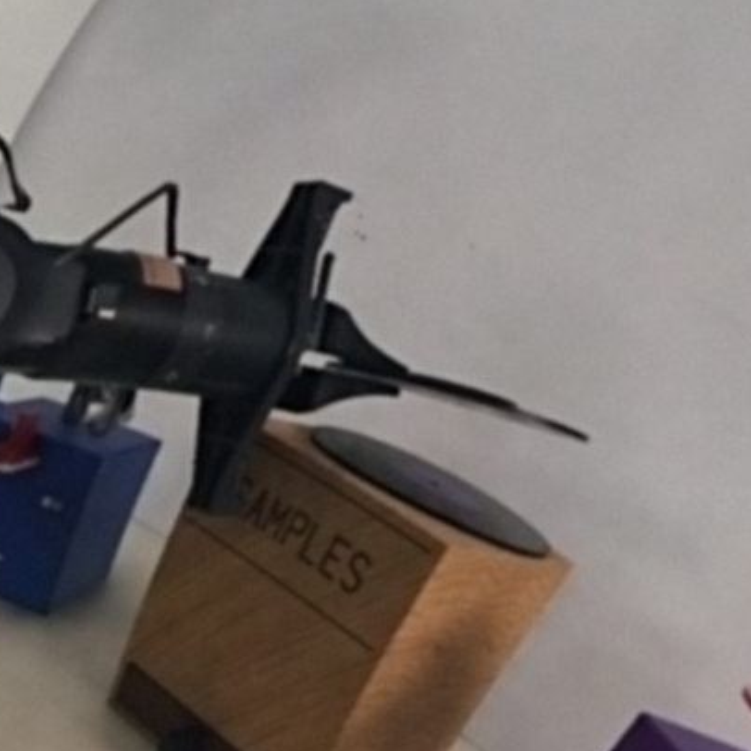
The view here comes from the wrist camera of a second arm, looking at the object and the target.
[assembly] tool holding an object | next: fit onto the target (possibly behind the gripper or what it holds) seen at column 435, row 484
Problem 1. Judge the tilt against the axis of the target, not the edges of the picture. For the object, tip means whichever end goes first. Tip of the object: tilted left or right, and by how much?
Right by 12°

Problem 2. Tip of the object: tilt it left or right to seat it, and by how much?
Left by 12°

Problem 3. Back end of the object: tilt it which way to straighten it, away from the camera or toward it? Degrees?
Toward the camera, 5°

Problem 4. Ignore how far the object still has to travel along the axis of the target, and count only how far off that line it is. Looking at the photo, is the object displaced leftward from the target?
Yes

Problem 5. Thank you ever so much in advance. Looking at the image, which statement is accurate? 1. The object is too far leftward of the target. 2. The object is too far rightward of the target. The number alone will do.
1
